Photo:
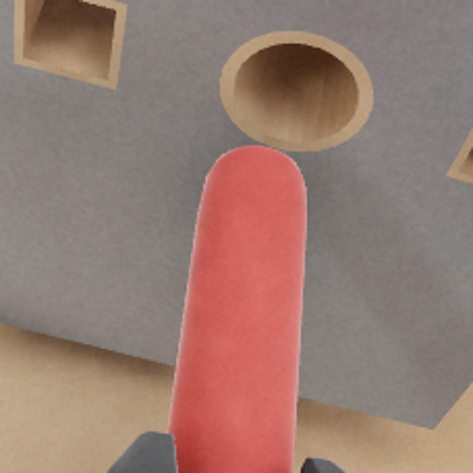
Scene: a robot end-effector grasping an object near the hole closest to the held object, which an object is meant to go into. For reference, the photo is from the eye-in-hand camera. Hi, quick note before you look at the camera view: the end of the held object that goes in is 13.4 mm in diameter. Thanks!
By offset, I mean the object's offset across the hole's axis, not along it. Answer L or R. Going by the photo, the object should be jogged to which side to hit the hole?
R
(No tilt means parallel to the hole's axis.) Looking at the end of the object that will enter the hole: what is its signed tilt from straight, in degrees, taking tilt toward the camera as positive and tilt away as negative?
-1.6°
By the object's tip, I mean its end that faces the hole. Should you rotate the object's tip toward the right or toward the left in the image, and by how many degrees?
Toward the right, 4.6°
